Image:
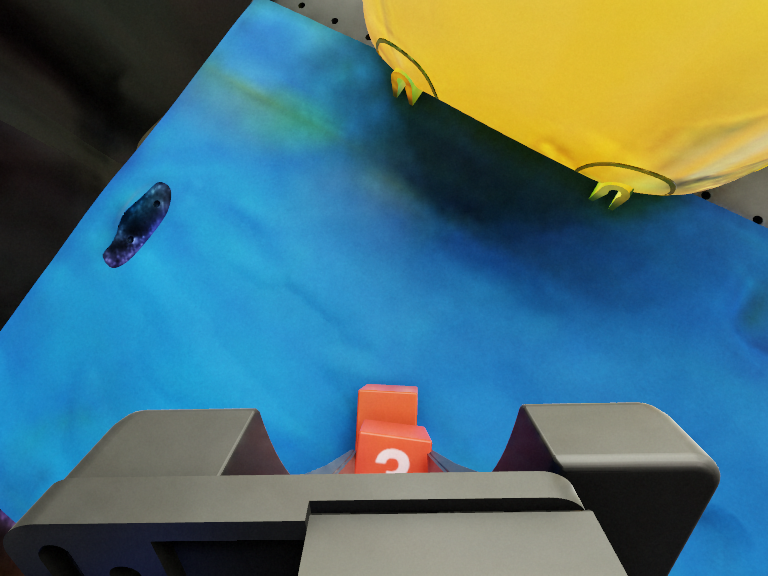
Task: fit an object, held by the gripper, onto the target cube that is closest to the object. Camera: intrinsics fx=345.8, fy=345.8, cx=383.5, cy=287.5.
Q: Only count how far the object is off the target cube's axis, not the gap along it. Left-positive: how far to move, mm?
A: 2 mm

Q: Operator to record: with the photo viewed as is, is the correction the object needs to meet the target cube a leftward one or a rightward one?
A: Leftward

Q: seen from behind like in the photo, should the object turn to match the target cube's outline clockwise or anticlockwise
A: anticlockwise

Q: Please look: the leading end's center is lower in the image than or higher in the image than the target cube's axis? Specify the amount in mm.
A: Lower, 14 mm

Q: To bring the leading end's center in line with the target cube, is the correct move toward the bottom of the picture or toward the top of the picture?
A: Up

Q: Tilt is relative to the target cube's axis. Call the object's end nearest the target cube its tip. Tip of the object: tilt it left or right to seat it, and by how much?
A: Right by 4°

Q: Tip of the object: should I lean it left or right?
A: Right.

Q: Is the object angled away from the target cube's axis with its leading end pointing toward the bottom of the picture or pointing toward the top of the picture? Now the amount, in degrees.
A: Down, 2°

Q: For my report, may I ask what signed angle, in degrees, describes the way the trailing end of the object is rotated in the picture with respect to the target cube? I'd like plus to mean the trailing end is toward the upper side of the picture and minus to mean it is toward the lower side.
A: +2°

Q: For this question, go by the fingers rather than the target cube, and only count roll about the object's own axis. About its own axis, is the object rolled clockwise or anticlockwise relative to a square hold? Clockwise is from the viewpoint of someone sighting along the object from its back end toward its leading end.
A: Clockwise

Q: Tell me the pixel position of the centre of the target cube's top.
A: [386, 422]

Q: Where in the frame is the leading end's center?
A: [391, 455]

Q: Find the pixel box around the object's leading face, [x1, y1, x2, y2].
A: [355, 418, 425, 493]

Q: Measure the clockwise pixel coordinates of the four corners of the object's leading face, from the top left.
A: [364, 418], [425, 426], [419, 493], [355, 485]

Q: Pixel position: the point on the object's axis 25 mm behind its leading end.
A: [391, 472]

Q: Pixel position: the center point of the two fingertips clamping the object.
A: [387, 458]

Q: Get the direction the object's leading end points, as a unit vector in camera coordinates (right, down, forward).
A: [0.02, 0.20, 0.98]

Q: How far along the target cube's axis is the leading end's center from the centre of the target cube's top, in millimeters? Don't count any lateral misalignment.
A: Hard to tell from nearly end-on: roughly 0 to 11 mm. A look from the side would help.

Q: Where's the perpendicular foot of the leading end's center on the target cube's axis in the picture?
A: [385, 423]

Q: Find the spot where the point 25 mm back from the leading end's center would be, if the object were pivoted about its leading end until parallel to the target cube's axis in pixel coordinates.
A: [386, 474]

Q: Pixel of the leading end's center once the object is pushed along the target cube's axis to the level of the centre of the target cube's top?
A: [391, 454]
